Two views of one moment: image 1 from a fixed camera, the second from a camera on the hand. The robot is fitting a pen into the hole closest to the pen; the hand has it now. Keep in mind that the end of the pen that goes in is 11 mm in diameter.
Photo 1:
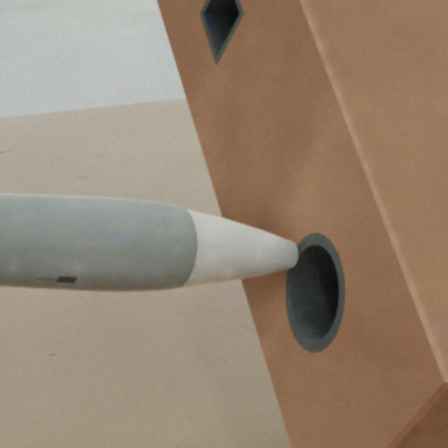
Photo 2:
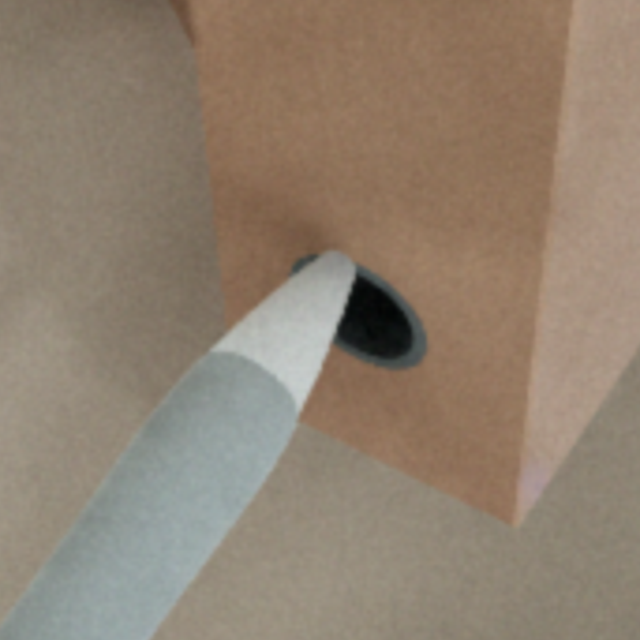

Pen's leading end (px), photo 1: (292, 254)
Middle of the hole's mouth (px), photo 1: (314, 292)
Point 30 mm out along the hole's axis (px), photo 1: (79, 288)
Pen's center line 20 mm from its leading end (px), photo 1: (145, 247)
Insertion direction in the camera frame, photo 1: [0.89, 0.04, 0.46]
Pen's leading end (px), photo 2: (340, 262)
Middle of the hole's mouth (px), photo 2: (357, 312)
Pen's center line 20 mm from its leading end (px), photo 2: (222, 427)
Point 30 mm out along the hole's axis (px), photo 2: (174, 557)
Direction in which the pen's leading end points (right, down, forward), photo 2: [0.56, -0.74, 0.37]
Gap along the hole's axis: 0.000 m
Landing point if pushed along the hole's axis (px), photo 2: (342, 260)
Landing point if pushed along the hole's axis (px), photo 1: (294, 254)
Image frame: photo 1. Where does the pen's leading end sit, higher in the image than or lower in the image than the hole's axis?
Higher
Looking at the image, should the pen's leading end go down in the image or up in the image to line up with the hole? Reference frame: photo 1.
Down
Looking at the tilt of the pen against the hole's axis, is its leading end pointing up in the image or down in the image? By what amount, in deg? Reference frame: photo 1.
Down, 1°
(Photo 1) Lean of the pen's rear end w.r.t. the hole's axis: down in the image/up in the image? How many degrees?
Up, 1°
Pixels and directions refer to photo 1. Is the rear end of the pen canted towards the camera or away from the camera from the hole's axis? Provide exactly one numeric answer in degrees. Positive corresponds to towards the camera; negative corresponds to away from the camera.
1
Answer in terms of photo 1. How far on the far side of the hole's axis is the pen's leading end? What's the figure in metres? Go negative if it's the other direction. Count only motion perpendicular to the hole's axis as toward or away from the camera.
0.005
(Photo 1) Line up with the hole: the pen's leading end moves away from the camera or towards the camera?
Towards
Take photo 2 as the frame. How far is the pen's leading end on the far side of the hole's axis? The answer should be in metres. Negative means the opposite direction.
-0.006
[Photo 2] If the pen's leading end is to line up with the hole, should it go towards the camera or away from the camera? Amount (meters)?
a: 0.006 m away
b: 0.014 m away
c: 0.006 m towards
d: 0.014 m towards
a
